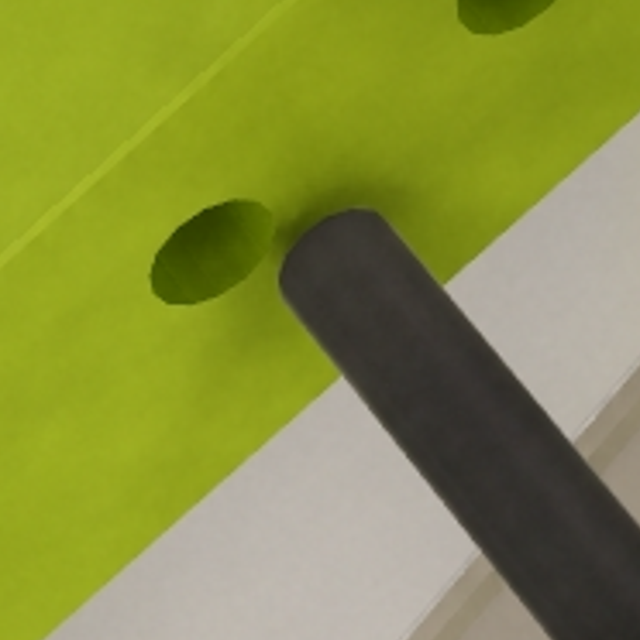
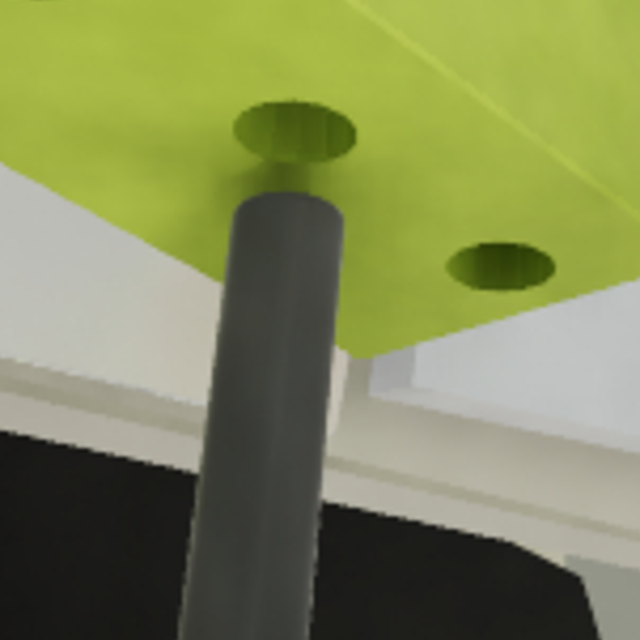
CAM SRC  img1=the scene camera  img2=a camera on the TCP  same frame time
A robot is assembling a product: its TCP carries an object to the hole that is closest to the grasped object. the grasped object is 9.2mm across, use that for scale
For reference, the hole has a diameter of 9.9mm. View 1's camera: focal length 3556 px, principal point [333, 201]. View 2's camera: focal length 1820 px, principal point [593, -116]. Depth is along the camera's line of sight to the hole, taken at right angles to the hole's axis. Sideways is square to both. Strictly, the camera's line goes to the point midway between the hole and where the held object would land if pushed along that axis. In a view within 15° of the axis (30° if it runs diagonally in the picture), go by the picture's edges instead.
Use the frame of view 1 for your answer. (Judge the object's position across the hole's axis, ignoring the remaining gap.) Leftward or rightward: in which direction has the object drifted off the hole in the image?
Rightward
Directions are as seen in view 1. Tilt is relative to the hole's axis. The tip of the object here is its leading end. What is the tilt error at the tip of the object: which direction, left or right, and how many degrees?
Left, 2°
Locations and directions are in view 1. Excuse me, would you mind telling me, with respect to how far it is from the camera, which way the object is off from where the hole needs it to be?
Too far from the camera
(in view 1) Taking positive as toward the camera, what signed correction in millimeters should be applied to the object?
+4 mm
